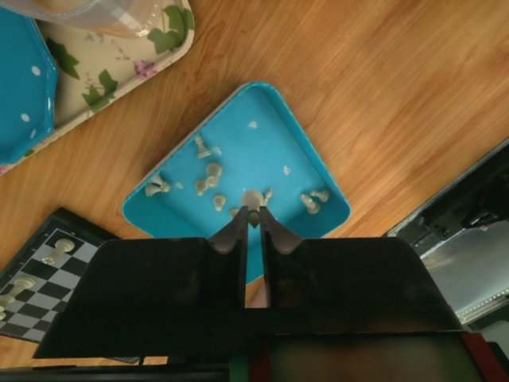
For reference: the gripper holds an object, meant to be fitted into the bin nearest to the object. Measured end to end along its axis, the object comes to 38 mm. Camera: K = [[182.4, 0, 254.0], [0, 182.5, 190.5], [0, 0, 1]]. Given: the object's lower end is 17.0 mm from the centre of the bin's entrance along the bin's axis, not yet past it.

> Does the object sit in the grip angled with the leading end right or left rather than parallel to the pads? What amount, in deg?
3° left
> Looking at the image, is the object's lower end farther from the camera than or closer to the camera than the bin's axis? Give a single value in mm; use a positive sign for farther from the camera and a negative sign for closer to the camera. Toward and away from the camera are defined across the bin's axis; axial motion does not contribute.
-28.0
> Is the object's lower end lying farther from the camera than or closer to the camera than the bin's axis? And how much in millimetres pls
28.0 mm closer
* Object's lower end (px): [252, 199]
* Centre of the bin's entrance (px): [248, 214]
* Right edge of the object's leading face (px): [263, 197]
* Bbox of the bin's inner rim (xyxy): [114, 72, 355, 289]
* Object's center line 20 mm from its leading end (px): [253, 212]
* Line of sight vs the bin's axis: 36°
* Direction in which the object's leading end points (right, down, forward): [-0.06, -0.50, 0.86]
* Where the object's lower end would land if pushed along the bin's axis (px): [250, 190]
